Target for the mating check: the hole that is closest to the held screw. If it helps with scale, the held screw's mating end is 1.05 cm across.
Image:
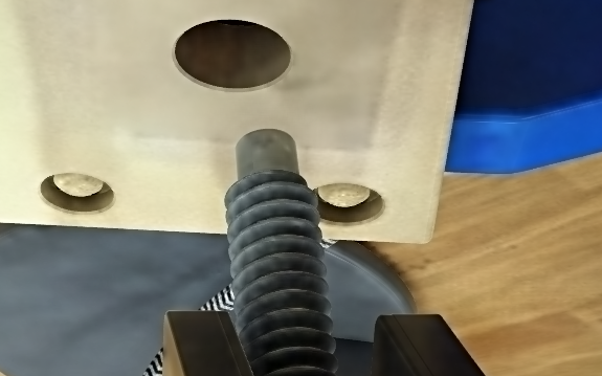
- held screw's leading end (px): (264, 144)
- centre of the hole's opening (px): (232, 56)
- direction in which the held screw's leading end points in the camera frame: [-0.02, -0.85, 0.53]
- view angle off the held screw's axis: 55°
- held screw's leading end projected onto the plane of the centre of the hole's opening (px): (268, 89)
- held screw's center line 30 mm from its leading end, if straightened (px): (248, 365)

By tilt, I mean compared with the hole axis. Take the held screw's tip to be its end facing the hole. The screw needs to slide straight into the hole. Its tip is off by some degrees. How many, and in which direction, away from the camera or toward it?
2 degrees, away from the camera.

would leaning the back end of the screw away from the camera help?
yes

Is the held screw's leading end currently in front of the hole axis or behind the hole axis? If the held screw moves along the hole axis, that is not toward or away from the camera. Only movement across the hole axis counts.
behind

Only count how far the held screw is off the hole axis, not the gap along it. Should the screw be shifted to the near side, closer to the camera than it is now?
Yes

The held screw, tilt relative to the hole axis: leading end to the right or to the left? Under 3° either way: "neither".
left
